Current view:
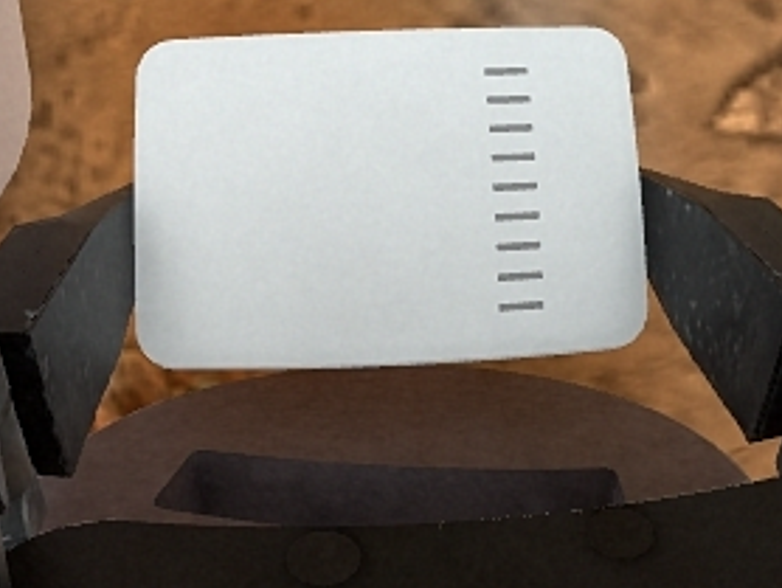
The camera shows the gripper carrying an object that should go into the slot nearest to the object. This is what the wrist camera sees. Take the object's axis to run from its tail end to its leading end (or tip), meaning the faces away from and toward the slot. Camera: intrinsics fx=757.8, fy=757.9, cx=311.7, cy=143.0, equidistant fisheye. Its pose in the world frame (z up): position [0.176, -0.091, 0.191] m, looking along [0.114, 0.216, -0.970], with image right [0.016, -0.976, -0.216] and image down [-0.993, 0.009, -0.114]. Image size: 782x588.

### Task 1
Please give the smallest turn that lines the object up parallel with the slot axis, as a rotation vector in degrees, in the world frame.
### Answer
[1, -15, -3]

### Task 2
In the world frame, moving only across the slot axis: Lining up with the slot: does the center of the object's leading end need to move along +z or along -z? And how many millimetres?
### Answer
-z, 0.6 mm

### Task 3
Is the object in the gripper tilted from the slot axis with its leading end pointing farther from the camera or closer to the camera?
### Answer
closer

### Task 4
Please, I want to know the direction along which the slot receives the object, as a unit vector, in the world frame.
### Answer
[-0.98, 0.00, -0.20]

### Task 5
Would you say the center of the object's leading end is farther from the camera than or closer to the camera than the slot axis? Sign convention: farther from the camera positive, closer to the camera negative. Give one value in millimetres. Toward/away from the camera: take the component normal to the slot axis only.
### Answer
-0.6

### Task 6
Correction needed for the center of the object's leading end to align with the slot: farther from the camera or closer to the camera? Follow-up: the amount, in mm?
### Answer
farther, 0.6 mm

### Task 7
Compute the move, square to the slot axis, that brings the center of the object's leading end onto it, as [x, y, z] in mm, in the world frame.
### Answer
[0.1, 0.4, -0.6]

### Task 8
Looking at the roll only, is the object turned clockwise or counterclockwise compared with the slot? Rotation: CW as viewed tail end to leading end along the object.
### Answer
counterclockwise
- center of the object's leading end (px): [395, 359]
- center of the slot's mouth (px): [392, 497]
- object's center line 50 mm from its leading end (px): [382, 58]
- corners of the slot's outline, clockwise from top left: [194, 448], [615, 467], [635, 536], [147, 506]
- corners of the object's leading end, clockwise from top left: [146, 370], [176, 357], [597, 338], [641, 347]
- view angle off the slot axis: 58.4°
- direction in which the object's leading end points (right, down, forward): [0.03, 0.98, -0.18]
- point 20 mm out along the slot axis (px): [392, 395]
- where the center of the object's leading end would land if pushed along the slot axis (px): [393, 499]
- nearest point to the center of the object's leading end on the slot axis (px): [393, 357]
